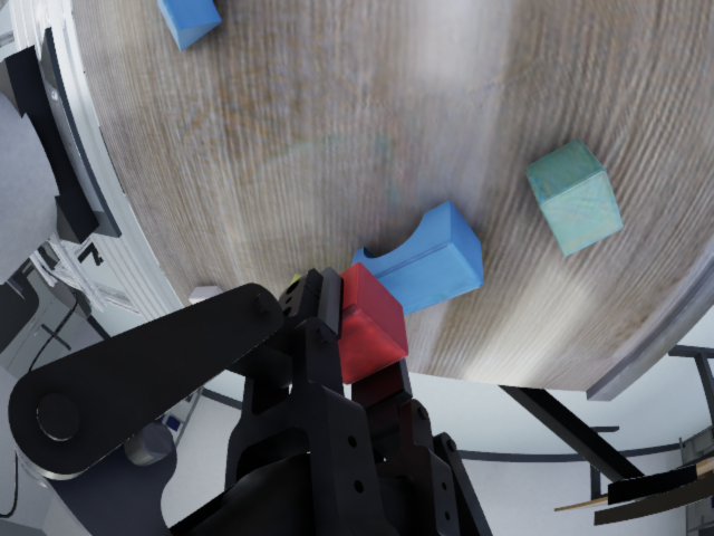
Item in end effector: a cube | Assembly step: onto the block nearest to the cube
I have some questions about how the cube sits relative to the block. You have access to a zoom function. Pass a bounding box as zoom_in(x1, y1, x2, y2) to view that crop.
zoom_in(160, 110, 500, 450)
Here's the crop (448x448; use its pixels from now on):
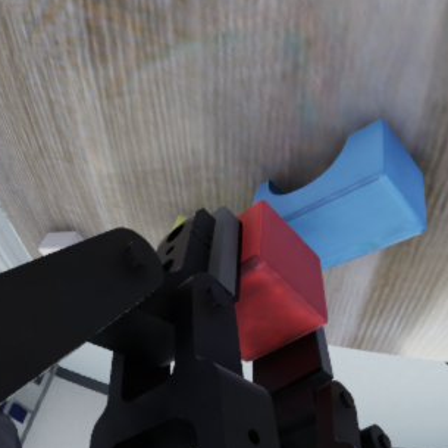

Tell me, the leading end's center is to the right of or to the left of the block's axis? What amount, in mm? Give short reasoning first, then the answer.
Leading end at [256, 251], block at [329, 237]
Gap along the axis ≈ 14.2 mm
Pushed straight on, it lands at [266, 219]
Its miss has a component of 66.1 px to the left
Scale that way ≈ 2.92 px/mm
Offset = 66.1 / 2.92 = 22.6 mm
So: 22.6 mm left

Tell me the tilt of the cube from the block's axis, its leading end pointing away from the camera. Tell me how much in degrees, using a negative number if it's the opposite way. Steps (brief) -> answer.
If it were straight, the cube would be seen about 52° from end-on
It's seen about 37° from end-on
Its back end leans 52 - 37 = 15° nearer to the camera, so its leading end points further from the camera
So: +15

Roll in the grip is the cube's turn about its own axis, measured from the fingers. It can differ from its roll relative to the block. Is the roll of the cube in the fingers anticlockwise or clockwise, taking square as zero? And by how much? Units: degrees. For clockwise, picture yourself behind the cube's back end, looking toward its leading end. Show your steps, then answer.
Across its leading end, its midline runs from [224, 273] to [292, 227]
Square in the fingers, that would run from [223, 272] to [292, 227]
So it's rolled about 0°
So: 0 degrees

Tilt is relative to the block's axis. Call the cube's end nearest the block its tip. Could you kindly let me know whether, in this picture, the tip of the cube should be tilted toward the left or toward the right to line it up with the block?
The tip should be tilted toward the right.

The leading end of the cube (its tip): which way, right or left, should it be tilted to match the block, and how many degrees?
Right, 9°

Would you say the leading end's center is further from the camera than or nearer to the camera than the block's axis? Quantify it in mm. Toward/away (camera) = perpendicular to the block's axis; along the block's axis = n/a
1.9 mm nearer

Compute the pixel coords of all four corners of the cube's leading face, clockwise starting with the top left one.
[192, 245], [261, 194], [320, 256], [252, 298]

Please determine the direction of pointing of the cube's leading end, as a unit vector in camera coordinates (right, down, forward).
[0.04, -0.51, 0.86]

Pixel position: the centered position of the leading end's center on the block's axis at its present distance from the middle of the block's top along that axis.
[324, 270]

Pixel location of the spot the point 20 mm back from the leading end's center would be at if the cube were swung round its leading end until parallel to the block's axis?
[241, 303]
